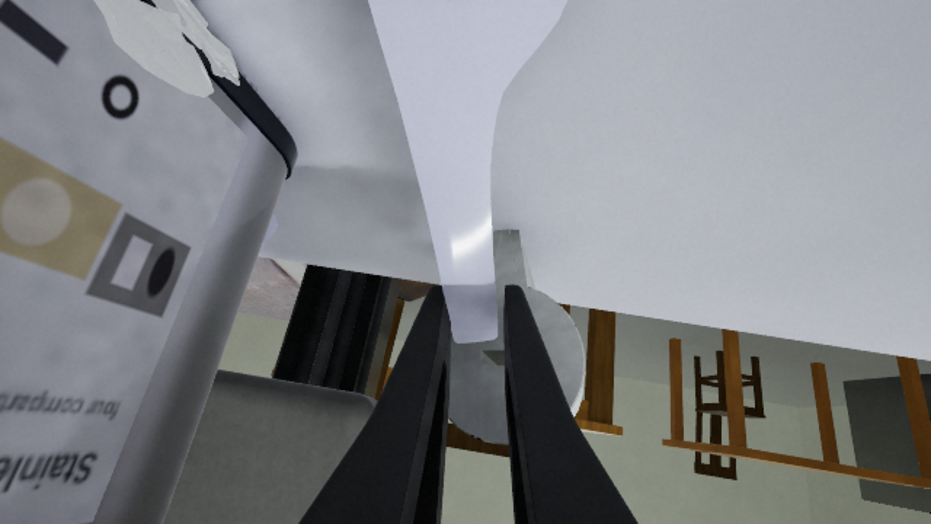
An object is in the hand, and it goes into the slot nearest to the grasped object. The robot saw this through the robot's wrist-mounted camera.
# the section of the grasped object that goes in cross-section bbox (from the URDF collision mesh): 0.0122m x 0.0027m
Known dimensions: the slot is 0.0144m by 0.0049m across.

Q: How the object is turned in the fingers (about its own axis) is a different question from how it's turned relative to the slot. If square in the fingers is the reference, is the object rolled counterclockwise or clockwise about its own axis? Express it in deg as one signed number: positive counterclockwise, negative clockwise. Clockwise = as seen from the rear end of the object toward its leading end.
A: +6
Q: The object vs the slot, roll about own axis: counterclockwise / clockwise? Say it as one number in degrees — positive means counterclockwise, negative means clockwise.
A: +9
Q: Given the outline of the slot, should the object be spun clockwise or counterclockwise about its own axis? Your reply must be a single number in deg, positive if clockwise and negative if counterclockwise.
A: +9
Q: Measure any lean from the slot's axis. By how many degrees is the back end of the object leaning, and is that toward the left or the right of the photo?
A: 12°, toward the right.
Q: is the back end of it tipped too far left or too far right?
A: right
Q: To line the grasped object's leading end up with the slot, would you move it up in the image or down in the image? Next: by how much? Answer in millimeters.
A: Down, 2.3 mm
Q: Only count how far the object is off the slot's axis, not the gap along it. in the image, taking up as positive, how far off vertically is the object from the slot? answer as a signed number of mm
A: +2.3 mm
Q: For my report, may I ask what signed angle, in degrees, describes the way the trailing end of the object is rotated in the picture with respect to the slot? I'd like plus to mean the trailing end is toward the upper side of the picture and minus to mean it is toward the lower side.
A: +4°
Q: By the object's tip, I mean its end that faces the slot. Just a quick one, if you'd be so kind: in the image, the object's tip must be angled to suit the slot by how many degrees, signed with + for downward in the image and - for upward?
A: -4°
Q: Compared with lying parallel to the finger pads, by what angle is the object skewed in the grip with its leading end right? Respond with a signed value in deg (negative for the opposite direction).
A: -1
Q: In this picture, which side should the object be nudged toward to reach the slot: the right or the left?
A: It should be nudged toward the right.
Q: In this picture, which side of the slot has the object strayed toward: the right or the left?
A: It has strayed toward the left.
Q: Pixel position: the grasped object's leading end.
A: (475, 339)
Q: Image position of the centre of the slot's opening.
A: (502, 357)
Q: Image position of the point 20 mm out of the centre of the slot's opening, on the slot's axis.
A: (490, 345)
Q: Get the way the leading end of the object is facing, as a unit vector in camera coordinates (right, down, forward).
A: [0.04, 0.46, 0.89]
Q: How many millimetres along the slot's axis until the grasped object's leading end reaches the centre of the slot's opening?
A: Unclear from nearly end-on: about 13 to 28 mm. A side view would settle it.
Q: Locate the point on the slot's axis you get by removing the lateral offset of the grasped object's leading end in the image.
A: (492, 346)
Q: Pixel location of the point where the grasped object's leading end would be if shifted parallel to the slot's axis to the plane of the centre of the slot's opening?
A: (487, 351)
